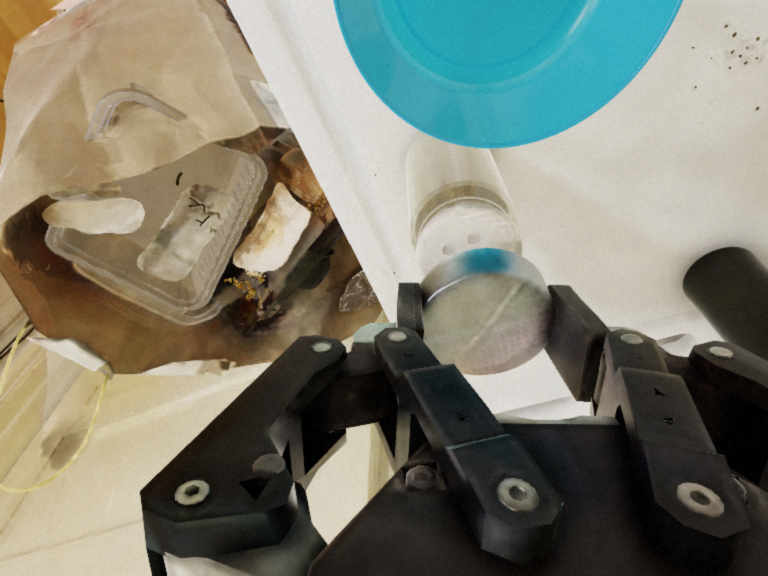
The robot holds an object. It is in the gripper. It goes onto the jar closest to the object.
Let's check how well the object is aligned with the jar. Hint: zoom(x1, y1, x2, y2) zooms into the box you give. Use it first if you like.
zoom(370, 160, 570, 360)
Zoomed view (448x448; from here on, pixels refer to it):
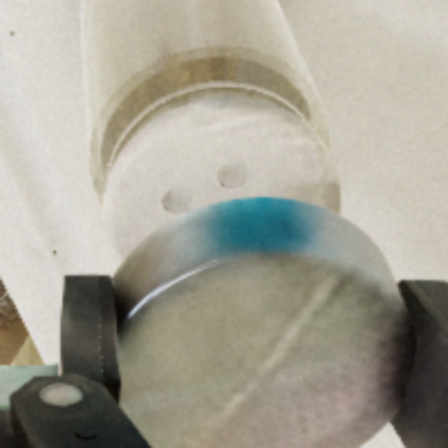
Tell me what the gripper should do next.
Move the object 6.6 mm closer to the camera. Then slide it straight on.
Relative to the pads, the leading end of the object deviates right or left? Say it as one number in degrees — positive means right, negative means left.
0
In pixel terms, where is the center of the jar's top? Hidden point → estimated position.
(222, 218)
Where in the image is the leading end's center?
(246, 317)
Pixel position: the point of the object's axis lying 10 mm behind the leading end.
(255, 360)
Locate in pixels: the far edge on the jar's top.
(243, 309)
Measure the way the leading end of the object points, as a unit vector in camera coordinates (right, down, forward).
[0.02, -0.61, 0.79]
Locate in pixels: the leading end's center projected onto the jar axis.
(237, 283)
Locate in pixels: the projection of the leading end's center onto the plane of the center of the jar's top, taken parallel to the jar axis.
(230, 250)
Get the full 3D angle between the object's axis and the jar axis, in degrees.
1°
